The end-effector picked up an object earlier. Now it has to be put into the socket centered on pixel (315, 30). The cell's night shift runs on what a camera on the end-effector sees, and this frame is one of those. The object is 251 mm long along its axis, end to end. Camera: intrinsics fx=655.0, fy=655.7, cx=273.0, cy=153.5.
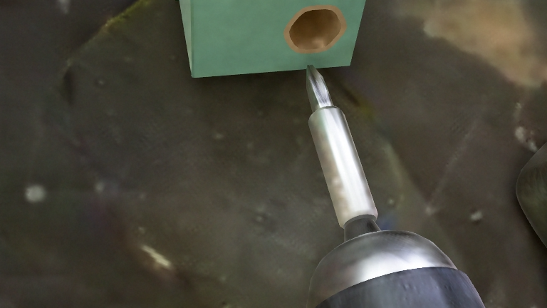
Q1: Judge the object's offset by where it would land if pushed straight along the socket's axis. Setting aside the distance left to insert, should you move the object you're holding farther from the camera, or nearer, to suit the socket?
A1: Nearer
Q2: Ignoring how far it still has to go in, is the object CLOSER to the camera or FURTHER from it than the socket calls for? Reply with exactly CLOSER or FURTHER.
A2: FURTHER
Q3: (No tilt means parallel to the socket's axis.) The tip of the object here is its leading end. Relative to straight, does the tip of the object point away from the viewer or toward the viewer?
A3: toward
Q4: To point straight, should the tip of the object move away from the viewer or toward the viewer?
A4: away
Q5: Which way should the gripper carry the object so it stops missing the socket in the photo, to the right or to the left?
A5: It should carry it to the right.
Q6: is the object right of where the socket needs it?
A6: no
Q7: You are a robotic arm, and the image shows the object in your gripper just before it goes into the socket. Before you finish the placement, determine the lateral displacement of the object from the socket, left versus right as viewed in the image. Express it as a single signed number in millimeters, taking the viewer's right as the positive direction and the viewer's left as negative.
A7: -5 mm
